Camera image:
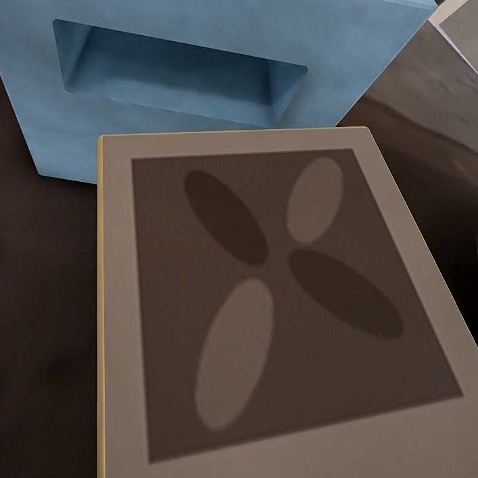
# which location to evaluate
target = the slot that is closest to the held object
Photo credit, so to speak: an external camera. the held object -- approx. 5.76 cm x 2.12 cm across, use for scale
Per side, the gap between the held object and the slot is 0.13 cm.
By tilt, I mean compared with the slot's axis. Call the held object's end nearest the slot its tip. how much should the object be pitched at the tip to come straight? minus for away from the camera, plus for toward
-6°
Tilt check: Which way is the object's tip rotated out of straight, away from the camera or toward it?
The tip is rotated 6° toward the camera.
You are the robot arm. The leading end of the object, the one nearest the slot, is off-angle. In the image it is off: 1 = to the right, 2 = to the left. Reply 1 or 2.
2
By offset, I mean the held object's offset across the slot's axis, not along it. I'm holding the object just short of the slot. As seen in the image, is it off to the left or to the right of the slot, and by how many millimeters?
To the right, 14.1 mm
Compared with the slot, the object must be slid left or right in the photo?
Left
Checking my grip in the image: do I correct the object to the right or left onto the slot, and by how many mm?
Left, 14.1 mm
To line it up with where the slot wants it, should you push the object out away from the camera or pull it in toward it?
Pull in
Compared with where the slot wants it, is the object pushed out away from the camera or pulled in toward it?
Pushed out
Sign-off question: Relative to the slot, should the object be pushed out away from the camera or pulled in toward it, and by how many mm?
In toward the camera, 3.0 mm
